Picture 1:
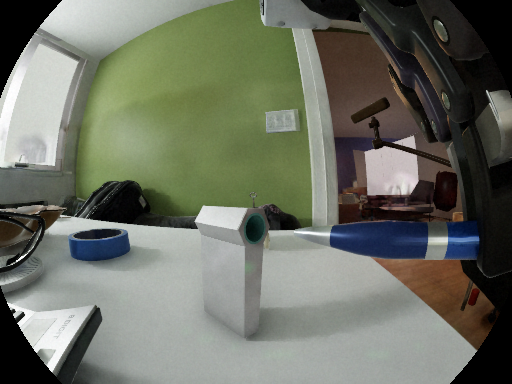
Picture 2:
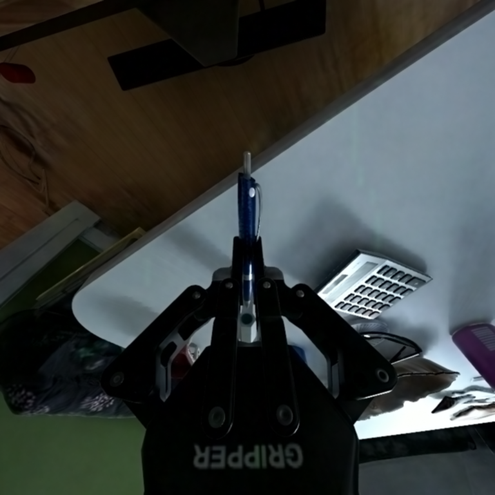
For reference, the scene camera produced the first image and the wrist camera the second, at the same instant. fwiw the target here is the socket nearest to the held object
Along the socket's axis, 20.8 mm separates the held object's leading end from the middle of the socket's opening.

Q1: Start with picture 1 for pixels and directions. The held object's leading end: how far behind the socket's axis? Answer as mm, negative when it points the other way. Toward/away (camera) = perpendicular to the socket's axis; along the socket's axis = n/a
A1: -1

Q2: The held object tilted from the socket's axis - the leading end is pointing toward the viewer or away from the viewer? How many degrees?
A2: 0°
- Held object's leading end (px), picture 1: (295, 232)
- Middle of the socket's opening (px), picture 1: (255, 228)
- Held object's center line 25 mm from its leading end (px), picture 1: (362, 238)
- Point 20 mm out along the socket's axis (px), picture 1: (294, 233)
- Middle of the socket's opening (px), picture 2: (246, 318)
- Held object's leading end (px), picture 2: (247, 307)
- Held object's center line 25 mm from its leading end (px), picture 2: (247, 291)
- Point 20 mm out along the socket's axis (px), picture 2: (246, 307)
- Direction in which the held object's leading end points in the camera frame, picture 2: [0.00, 0.78, 0.62]
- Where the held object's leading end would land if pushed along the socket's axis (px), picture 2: (247, 319)
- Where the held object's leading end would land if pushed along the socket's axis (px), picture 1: (254, 227)
